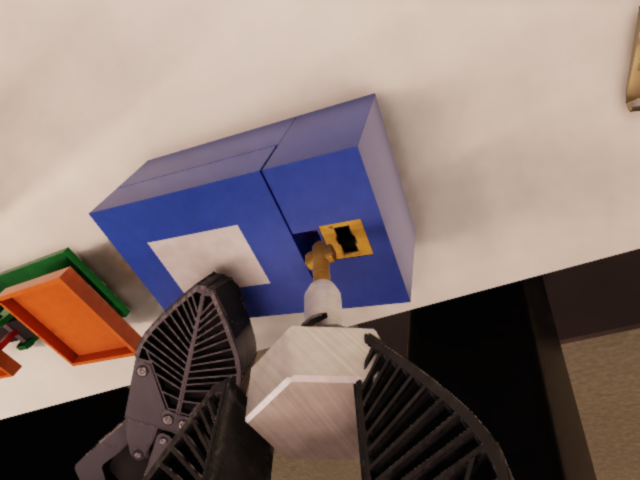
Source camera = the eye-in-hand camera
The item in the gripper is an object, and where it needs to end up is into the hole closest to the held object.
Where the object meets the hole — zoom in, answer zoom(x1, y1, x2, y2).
zoom(250, 170, 400, 320)
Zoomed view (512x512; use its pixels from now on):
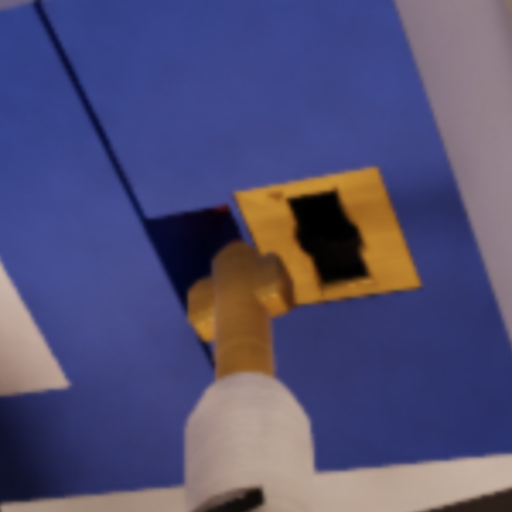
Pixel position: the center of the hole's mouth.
(327, 240)
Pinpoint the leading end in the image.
(238, 249)
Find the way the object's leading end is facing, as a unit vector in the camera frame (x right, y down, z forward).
[-0.03, -0.60, 0.80]
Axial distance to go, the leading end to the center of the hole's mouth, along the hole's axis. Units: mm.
9.7 mm
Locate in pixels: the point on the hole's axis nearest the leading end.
(313, 294)
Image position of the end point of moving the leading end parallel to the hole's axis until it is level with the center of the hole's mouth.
(256, 198)
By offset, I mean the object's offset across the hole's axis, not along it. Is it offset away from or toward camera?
Toward
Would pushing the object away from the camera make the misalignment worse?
No
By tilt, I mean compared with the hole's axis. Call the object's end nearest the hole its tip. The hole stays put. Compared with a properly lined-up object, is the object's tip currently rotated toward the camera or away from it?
The tip is rotated 5° away from the camera.
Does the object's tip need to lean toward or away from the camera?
It needs to lean toward the camera.
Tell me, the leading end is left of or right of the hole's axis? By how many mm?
left, 9.5 mm
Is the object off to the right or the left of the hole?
It's off to the left.
